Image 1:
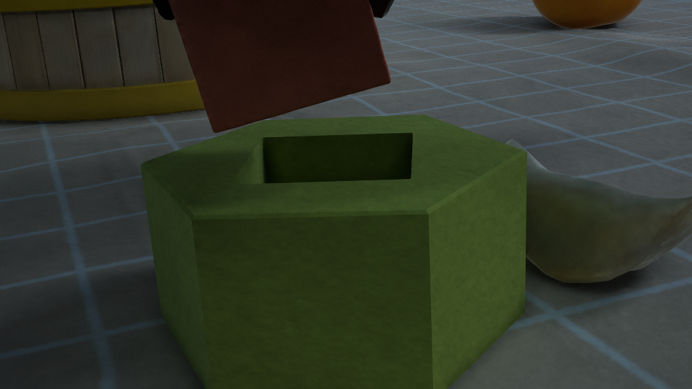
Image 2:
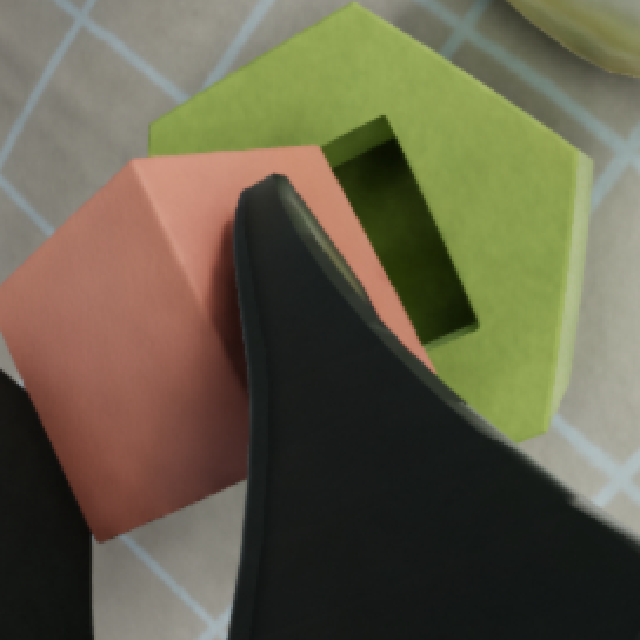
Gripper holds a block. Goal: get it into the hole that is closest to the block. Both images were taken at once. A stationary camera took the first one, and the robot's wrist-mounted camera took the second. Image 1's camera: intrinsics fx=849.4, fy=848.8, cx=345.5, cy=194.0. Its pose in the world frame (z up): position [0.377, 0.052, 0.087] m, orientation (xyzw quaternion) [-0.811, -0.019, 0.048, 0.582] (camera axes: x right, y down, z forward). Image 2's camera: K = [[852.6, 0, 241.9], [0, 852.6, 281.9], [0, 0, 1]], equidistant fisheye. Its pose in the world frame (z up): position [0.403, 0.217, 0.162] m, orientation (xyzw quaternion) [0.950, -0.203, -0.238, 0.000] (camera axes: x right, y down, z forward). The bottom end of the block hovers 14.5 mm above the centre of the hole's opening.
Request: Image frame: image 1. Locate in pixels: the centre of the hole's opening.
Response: (329, 156)
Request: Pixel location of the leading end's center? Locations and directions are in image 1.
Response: (306, 94)
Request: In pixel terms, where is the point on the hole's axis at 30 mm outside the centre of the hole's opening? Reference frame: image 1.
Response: (320, 14)
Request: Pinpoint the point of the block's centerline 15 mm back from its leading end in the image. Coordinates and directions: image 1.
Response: (284, 23)
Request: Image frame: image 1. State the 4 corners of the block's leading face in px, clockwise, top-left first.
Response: (236, 102), (384, 60), (392, 84), (213, 135)
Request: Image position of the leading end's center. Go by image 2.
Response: (290, 311)
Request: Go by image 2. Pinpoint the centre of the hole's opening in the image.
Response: (333, 265)
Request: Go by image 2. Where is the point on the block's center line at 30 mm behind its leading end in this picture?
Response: (138, 360)
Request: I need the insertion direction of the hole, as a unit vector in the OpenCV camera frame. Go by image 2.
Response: [0.45, -0.10, 0.89]
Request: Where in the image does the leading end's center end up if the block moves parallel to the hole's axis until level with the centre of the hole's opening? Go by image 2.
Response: (327, 299)
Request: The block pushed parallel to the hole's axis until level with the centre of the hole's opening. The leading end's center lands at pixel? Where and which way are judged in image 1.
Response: (311, 162)
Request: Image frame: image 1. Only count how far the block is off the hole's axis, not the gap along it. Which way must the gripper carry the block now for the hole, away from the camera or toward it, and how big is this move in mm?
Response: Away from the camera, 3.9 mm.
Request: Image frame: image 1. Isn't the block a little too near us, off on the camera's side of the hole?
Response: Yes
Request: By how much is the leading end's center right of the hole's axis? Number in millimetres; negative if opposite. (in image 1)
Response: -3.9
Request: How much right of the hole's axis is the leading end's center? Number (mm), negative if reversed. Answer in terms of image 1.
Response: -3.9
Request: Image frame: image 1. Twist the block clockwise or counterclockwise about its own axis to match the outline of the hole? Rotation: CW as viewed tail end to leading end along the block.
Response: Clockwise
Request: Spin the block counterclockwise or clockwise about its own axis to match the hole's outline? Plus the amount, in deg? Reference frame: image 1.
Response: Clockwise, 5°
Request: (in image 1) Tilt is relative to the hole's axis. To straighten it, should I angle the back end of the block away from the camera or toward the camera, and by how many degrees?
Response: Toward the camera, 3 degrees
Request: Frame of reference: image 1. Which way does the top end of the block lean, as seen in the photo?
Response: Left
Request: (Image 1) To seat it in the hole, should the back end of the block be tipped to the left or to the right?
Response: right
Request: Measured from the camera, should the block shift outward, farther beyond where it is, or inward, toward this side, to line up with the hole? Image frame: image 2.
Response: Inward
